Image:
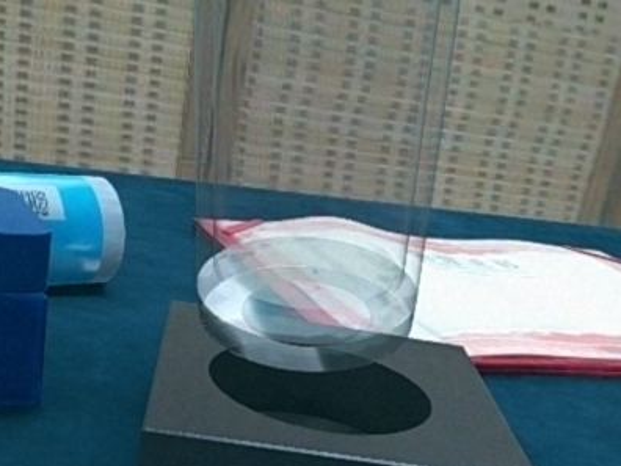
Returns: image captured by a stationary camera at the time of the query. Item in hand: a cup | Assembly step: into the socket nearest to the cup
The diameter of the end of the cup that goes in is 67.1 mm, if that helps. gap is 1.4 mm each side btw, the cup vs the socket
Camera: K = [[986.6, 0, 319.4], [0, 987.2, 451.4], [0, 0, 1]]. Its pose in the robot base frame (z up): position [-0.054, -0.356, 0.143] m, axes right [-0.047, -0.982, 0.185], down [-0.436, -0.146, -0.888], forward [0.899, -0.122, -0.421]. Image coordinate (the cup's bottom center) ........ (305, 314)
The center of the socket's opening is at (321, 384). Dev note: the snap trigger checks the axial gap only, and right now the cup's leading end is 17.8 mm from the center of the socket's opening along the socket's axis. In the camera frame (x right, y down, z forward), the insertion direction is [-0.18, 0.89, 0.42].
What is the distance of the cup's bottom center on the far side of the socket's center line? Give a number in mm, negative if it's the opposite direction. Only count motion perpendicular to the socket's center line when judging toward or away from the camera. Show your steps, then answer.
Bottom at (305, 314), socket at (321, 384)
Gap along the axis ≈ 17.8 mm
Pushed straight in, it lands at (295, 367)
Its miss has a component of 12.1 px away from the camera
Scale that way ≈ 1.13 px/mm
Offset = 12.1 / 1.13 = 10.7 mm
So: 10.7
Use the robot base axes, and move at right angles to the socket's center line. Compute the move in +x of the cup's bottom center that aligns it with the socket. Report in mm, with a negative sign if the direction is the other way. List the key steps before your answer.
Move right ≈ 8.9 mm, along [-0.11, -0.99, 0.00]
Move away from the camera ≈ -10.6 mm, along [0.99, -0.11, 0.00]
x: 8.9 × -0.11 + -10.6 × 0.99 = -11.5 mm
So: -11.5
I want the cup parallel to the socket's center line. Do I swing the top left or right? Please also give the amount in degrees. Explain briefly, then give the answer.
Bottom at (305, 314)
50 mm back along its center line: (316, 158)
If it were straight, that would be at (336, 150)
The difference has a component of 17.5 px left
At about 3.52 px/mm, that's 17.5 / 3.52 = 5.0 mm
Its top leans asin(5.0 / 50) = 6° that way, so its bottom points right
So: right, 6°
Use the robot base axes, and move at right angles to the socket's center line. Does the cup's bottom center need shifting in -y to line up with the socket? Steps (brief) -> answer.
Move right ≈ 8.9 mm, along [-0.11, -0.99, 0.00]
Move away from the camera ≈ -10.6 mm, along [0.99, -0.11, 0.00]
y: 8.9 × -0.99 + -10.6 × -0.11 = -7.6 mm
So: yes
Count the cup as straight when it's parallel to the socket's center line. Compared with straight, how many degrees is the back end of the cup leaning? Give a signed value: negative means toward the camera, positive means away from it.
-13°
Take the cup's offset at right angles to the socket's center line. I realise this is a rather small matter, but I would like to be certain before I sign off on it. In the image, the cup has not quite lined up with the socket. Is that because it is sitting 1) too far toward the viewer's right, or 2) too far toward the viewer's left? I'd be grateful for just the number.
2
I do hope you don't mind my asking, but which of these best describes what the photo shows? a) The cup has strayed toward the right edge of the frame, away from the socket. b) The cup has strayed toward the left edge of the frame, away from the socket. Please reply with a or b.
b
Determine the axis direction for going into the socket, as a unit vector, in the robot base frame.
[0.00, 0.00, -1.00]
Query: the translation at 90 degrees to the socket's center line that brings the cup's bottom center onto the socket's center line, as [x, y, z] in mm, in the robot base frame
[-11.5, -7.7, 0.0]
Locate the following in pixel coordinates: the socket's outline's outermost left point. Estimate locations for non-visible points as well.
(209, 362)
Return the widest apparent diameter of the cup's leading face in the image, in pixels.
213 px
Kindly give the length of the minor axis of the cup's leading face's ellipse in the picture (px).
108 px
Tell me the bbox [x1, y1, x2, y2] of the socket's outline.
[208, 342, 431, 435]
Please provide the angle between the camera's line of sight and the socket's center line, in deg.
69°
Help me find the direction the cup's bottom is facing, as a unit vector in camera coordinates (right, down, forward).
[-0.07, 0.79, 0.61]
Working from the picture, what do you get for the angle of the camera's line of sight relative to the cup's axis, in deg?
60°
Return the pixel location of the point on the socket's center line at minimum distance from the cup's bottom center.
(332, 330)
